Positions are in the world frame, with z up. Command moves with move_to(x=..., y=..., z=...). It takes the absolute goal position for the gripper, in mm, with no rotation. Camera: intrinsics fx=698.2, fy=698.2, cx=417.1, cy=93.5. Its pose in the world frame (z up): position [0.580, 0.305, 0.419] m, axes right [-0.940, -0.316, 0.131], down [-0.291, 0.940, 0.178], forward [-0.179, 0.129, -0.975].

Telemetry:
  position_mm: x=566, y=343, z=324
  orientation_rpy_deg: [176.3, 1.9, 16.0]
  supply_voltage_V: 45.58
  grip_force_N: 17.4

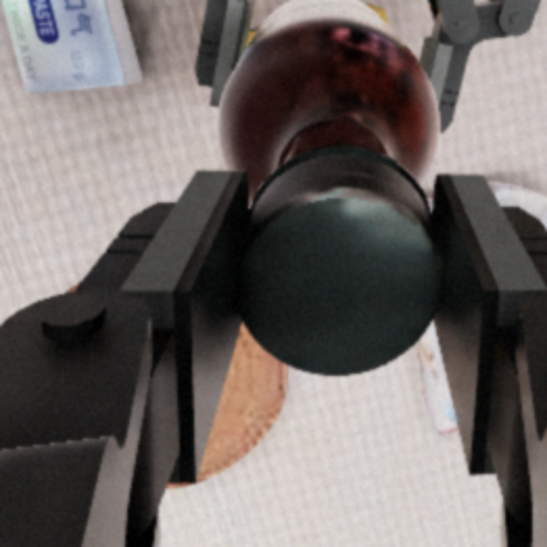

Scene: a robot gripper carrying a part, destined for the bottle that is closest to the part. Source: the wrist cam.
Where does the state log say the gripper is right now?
x=566, y=343, z=324
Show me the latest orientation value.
[176.3, 1.9, 16.0]
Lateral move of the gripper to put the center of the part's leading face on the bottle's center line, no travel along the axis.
move_to(x=565, y=346, z=324)
